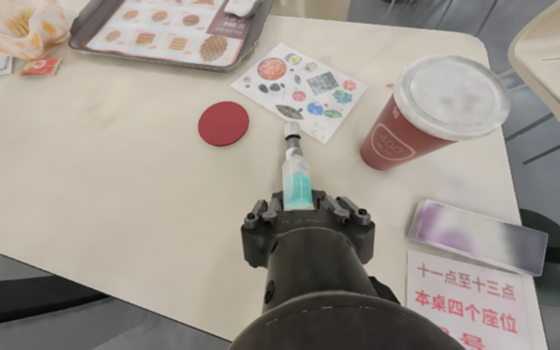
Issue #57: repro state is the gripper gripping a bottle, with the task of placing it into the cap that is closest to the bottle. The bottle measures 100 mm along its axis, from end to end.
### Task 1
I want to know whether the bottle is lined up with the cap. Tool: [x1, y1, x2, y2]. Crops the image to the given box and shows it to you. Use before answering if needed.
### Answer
[240, 110, 340, 210]
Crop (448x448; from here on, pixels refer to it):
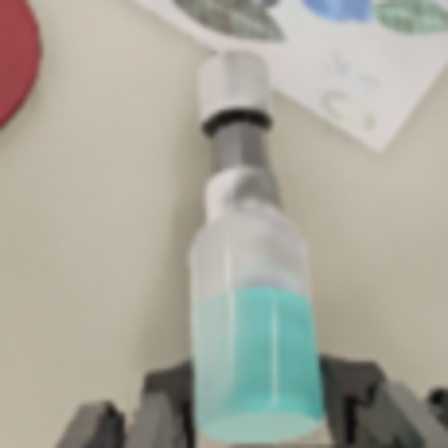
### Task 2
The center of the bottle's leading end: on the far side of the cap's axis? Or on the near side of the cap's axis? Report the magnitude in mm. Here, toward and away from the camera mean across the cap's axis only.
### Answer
Unclear from this view: somewhere between 6.0 mm to the near side and 5.0 mm to the far side. I'd look again from closer, or from another side.
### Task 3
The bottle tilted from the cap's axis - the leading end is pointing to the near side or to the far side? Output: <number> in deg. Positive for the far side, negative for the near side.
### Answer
9
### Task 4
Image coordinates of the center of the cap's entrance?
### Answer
[237, 126]
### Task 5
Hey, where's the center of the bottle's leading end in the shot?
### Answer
[239, 140]
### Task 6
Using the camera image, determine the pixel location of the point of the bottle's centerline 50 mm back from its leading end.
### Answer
[248, 271]
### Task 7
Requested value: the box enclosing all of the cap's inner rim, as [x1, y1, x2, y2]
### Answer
[206, 109, 268, 141]
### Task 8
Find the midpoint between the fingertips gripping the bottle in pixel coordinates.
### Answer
[253, 361]
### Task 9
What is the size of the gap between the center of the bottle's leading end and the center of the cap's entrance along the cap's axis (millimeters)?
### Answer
7.7 mm
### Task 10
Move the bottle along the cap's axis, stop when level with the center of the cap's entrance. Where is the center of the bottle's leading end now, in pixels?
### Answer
[238, 120]
